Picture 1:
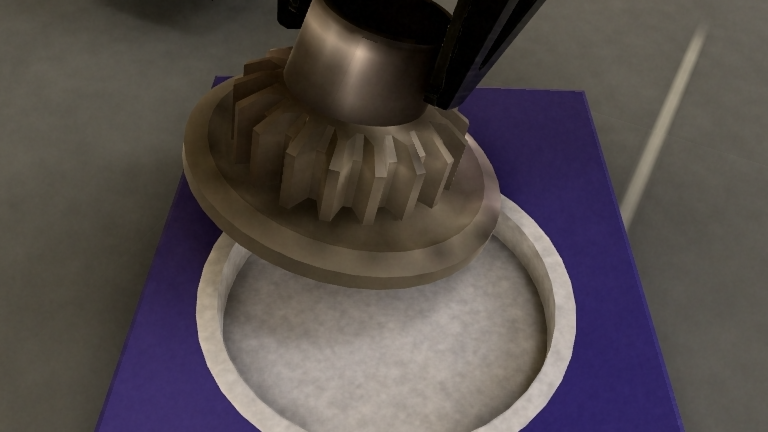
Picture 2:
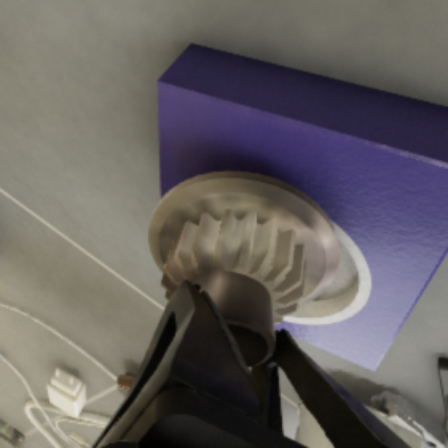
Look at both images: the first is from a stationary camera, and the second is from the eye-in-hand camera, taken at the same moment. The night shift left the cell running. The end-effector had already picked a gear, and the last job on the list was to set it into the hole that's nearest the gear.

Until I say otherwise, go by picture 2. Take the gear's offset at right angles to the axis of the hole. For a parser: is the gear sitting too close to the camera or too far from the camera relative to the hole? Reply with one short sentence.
It is too close to the camera.
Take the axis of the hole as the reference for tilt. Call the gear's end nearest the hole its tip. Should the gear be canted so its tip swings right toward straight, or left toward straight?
Right
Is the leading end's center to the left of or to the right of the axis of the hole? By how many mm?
15 mm left
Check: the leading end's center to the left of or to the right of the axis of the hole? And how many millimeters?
15 mm left
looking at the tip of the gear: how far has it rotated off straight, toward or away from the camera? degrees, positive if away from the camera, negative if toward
+6°
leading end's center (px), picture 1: (343, 173)
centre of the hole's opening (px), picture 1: (387, 285)
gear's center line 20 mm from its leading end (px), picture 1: (363, 106)
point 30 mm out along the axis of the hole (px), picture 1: (391, 193)
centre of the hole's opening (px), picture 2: (270, 261)
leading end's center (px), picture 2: (241, 242)
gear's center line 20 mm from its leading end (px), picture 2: (236, 282)
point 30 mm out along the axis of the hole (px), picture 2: (249, 318)
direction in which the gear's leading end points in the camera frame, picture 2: [0.19, -0.54, 0.82]
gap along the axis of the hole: 13 mm
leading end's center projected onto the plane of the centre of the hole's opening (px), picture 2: (251, 219)
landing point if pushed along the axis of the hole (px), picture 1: (344, 211)
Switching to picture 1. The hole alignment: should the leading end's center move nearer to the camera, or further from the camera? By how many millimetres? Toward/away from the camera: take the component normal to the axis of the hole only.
25 mm nearer
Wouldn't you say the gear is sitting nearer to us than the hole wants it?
No
